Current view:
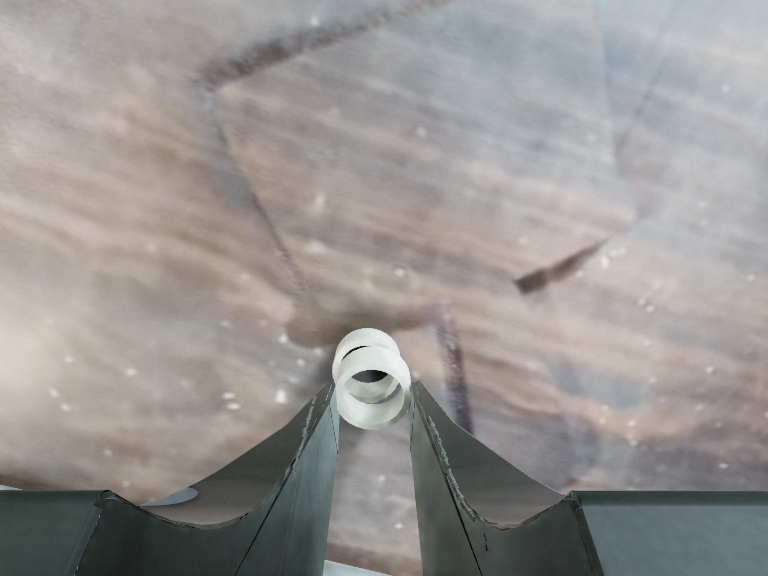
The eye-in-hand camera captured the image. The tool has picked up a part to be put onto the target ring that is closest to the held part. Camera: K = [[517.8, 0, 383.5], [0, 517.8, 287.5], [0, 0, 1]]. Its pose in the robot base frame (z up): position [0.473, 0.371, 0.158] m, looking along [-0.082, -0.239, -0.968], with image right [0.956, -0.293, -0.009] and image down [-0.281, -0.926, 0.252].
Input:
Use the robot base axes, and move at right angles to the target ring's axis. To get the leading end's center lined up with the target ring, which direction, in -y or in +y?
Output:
-y

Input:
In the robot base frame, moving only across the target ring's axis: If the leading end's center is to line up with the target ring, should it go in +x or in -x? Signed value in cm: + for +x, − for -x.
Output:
-0.29

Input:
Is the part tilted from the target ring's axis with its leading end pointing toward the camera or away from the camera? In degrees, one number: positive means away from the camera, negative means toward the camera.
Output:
-6

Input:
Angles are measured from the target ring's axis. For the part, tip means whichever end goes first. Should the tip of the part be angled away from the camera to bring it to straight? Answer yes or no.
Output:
yes

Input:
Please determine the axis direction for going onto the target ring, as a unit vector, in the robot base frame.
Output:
[0.00, 0.00, -1.00]

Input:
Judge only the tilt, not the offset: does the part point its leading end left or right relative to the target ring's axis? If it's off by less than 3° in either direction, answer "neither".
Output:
neither

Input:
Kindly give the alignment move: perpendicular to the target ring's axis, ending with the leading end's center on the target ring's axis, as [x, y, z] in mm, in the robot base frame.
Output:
[-2.9, -1.3, 0.0]

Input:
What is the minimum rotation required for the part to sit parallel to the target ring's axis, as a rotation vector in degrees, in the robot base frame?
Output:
[-6, 2, 0]

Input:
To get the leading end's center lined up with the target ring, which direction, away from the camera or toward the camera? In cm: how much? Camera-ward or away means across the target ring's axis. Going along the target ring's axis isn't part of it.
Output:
Away, 0.23 cm

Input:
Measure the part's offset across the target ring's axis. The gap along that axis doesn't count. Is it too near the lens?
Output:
Yes
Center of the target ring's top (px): [366, 371]
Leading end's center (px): [373, 378]
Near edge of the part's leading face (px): [376, 345]
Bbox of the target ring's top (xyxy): [331, 339, 400, 403]
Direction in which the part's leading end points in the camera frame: [0.01, -0.36, 0.93]
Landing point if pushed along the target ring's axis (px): [374, 365]
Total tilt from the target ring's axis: 6°
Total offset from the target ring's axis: 0.32 cm
